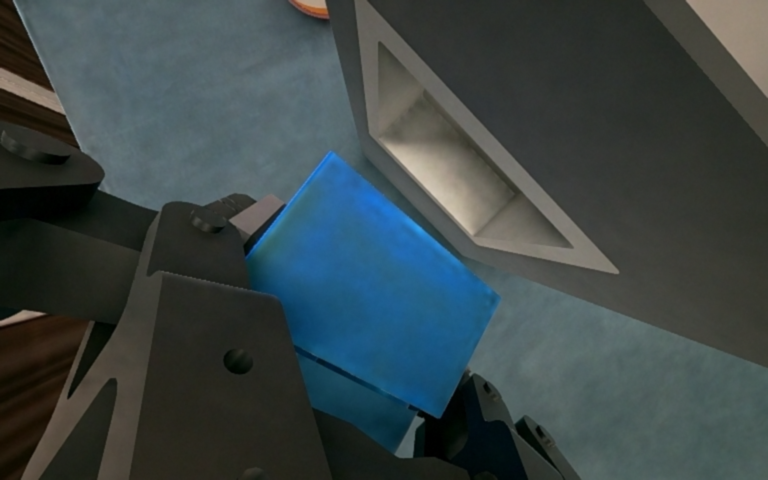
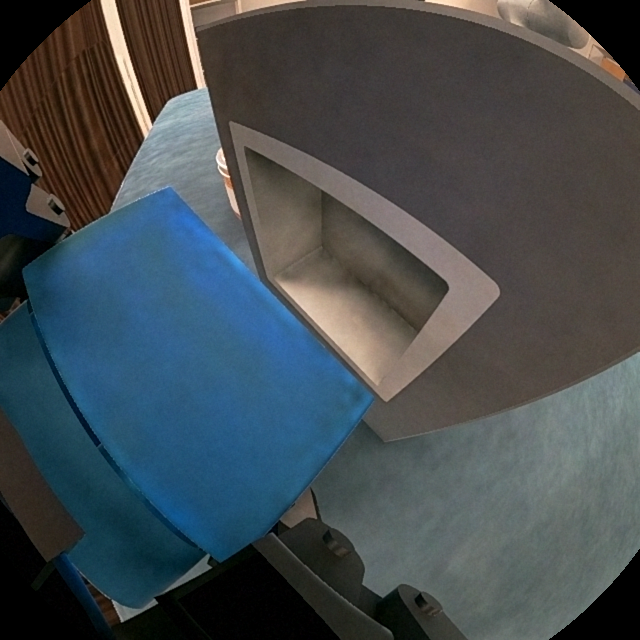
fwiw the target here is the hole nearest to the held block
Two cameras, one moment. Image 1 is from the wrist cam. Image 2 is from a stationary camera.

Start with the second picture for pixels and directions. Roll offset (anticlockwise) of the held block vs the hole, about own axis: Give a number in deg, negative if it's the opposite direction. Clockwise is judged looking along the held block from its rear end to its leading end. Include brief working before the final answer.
Across its leading end, its midline runs from [172, 265] to [313, 420]
Matched to the hole, that would run from [175, 283] to [322, 412]
So it's rolled about 16° clockwise
So: -16
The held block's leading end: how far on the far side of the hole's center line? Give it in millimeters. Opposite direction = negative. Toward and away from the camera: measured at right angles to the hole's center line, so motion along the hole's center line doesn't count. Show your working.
The second picture: leading end at [234, 339], hole at [319, 279]
The first picture: leading end at [382, 235], hole at [443, 175]
Let g be the gap along the axis, d the offset away from the second picture's camera, and s the offset downward in the second picture
s ≈ -0.4 mm
In the second picture it looks 28.6 mm out along the axis: 0.92 g + 0.38 d = 28.6
In the first picture it looks -0.1 mm across the axis (down is positive): -0.53 d + 0.85 s = -0.1
Solving: g = 31.3 mm, d = -0.5 mm
So: -0.5
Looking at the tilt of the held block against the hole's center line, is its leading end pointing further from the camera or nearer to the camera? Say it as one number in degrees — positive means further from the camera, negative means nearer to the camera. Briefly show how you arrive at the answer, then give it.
If it were straight, the held block would be seen about 89° from end-on
It's seen about 71° from end-on
Its rear end leans 89 - 71 = 18° nearer to the camera, so its leading end points further from the camera
So: 18
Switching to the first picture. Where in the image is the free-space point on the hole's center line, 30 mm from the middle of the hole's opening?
[384, 233]
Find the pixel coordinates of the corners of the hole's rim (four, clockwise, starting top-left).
[377, 38], [576, 249], [472, 236], [378, 139]
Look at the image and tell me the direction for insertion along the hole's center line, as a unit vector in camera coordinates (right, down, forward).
[0.71, -0.70, -0.03]
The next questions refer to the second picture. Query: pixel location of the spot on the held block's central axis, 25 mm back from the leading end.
[164, 397]
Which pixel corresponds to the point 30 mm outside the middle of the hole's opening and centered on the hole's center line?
[238, 338]
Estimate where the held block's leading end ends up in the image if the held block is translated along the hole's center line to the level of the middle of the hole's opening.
[319, 277]
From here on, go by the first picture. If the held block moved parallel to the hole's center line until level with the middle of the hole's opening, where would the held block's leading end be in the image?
[443, 174]
